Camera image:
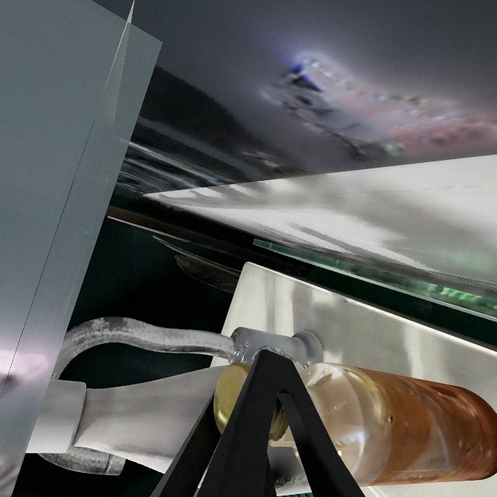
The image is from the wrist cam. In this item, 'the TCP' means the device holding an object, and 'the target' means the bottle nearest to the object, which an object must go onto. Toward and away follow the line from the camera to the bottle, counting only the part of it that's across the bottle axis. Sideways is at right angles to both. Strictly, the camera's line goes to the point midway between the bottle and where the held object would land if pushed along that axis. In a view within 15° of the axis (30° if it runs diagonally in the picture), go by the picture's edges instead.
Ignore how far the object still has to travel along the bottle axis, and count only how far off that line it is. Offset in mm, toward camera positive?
5 mm
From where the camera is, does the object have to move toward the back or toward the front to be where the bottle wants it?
back
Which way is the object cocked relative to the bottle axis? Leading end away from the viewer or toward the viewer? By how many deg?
Away, 4 degrees
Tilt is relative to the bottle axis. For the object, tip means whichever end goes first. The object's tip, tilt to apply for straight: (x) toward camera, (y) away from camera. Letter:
x
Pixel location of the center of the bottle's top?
(273, 415)
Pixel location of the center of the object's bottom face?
(269, 403)
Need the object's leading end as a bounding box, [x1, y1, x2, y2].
[249, 367, 292, 443]
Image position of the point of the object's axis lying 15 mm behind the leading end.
(236, 400)
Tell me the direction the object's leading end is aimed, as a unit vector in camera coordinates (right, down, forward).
[0.81, 0.31, 0.50]
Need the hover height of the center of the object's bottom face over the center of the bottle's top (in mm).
6 mm
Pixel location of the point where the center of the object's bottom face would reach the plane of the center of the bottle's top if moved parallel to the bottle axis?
(280, 404)
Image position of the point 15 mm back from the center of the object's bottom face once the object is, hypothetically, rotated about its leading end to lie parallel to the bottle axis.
(234, 400)
